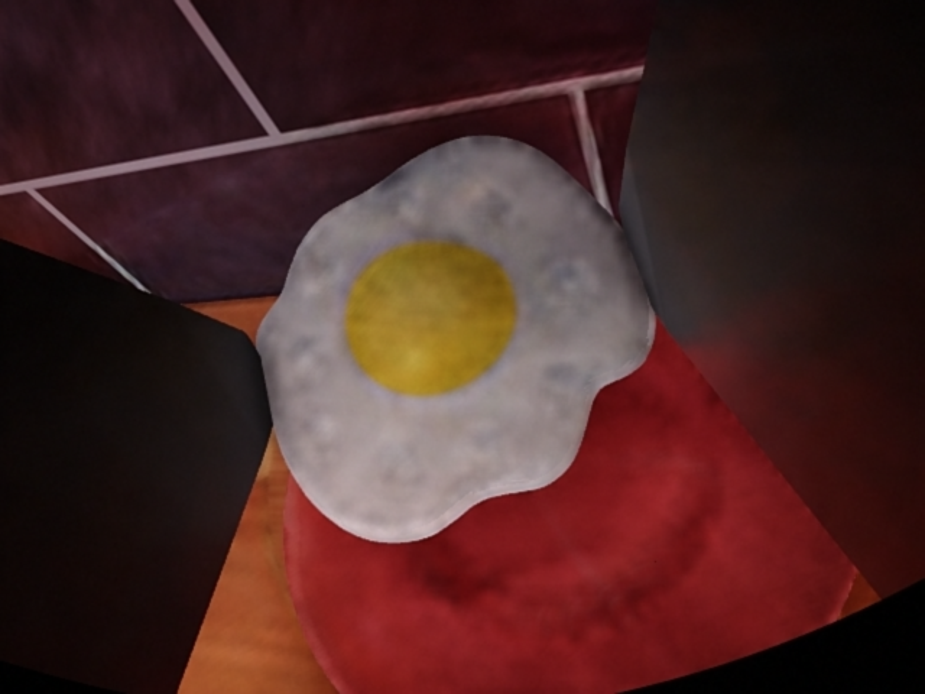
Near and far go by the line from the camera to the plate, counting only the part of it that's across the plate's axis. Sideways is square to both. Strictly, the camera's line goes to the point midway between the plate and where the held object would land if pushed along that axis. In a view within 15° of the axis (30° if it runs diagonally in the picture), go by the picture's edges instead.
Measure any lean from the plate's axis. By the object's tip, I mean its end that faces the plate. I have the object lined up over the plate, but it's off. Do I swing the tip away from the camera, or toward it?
Toward the camera.

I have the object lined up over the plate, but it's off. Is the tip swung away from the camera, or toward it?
Away from the camera.

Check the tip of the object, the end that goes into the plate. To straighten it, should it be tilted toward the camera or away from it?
Toward the camera

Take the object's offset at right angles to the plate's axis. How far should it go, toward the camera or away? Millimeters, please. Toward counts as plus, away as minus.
+11 mm

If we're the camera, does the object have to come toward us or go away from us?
toward us

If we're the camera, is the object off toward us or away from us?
away from us

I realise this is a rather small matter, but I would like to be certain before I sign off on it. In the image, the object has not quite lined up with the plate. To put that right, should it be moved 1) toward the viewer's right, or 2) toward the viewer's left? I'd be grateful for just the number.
1
